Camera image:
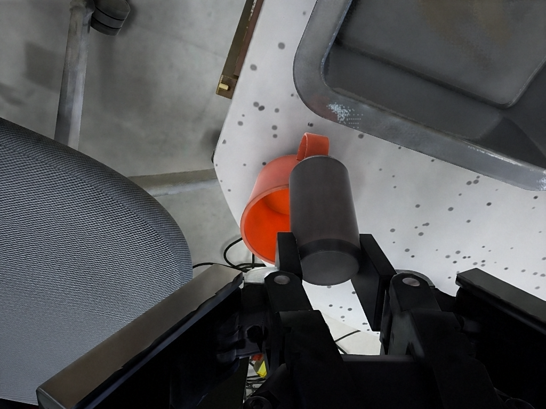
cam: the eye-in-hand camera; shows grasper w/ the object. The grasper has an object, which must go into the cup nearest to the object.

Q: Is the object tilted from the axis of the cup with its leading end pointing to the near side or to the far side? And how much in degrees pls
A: Near side, 9°
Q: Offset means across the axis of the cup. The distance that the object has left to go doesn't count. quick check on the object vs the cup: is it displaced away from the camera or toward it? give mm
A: toward the camera, 36.1 mm
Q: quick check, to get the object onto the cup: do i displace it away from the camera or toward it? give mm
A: away from the camera, 36.1 mm
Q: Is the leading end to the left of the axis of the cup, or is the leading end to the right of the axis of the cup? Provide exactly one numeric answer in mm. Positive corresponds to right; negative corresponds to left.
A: 13.8
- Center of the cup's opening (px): (294, 229)
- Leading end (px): (318, 174)
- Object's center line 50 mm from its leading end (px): (326, 260)
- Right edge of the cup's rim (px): (346, 226)
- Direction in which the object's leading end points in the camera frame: [0.01, -0.72, 0.69]
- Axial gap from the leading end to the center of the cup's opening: 3.1 mm
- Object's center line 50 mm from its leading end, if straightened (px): (328, 247)
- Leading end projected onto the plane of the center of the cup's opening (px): (317, 170)
